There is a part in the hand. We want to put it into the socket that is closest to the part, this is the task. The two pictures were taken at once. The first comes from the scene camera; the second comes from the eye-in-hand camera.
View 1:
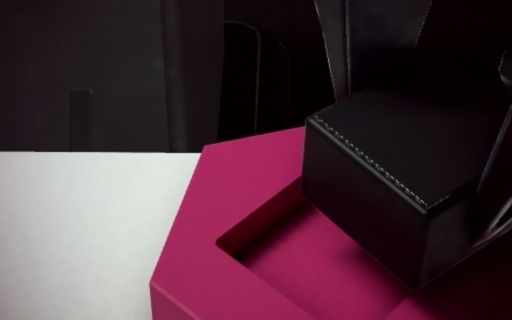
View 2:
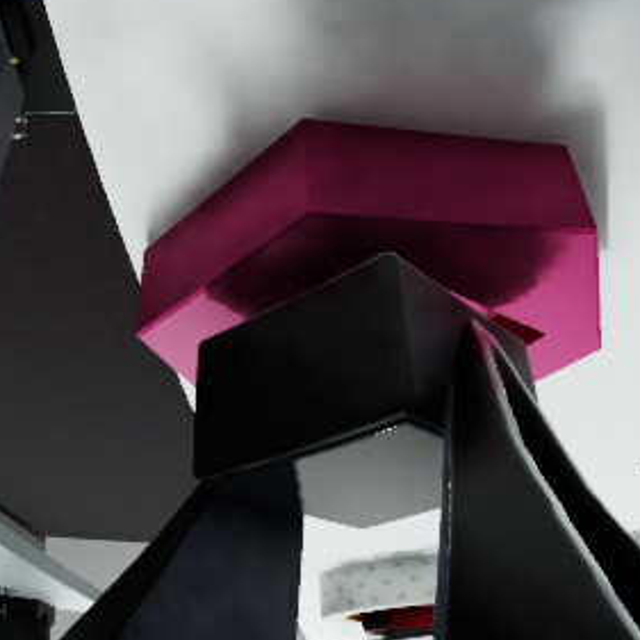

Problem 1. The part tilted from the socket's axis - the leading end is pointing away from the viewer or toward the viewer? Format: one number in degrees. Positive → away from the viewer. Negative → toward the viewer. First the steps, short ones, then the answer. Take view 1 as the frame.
If it were straight, the part would be seen about 44° from end-on
It's seen about 46° from end-on
Its back end leans 46 - 44 = 2° away from the viewer, so its leading end points toward the viewer
So: -2
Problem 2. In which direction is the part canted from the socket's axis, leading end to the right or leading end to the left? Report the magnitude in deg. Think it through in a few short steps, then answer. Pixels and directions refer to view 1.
Leading end at (416, 204)
30 mm back along its center line: (430, 126)
If it were straight, that would be at (428, 127)
The difference has a component of 1.8 px to the right
At about 3.73 px/mm, that's 1.8 / 3.73 = 0.5 mm
Its back end leans asin(0.5 / 30) = 1° that way, so its leading end points to the left
So: Left, 1°
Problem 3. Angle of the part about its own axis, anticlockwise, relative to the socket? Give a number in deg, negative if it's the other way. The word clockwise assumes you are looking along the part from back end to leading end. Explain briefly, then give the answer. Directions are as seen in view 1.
Across its leading end, its midline runs from (360, 159) to (477, 253)
Matched to the socket, that would run from (352, 164) to (484, 247)
So it's rolled about 8° clockwise
So: -8
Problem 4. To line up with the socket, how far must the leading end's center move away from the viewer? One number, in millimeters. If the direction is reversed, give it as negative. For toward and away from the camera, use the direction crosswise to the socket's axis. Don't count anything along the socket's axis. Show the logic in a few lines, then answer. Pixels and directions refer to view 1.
View 1: leading end at (416, 204), socket at (344, 239)
View 2: leading end at (367, 344), socket at (389, 352)
Let g be the gap along the axis, d the offset away from view 1's camera, and s the offset to the right in view 1
s ≈ 19.4 mm
In view 1 it looks 12.0 mm out along the axis: 0.67 g + 0.74 d - 0.03 s = 12.0
In view 2 it looks -2.3 mm out along the axis: 0.89 g - 0.12 d - 0.43 s = -2.3
Solving: g = 8.1 mm, d = 9.7 mm
So: -9.7
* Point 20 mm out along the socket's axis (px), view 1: (348, 190)
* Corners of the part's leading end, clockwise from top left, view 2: (194, 339), (389, 244), (527, 340), (351, 412)
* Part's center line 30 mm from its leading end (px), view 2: (379, 482)
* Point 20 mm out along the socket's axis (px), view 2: (399, 431)
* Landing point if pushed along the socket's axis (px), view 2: (363, 310)
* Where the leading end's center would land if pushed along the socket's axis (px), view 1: (413, 223)
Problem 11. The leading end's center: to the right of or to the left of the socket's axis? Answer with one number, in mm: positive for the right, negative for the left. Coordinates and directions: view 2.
-4.5
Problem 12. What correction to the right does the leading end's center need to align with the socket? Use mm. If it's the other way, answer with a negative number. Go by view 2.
+4.5
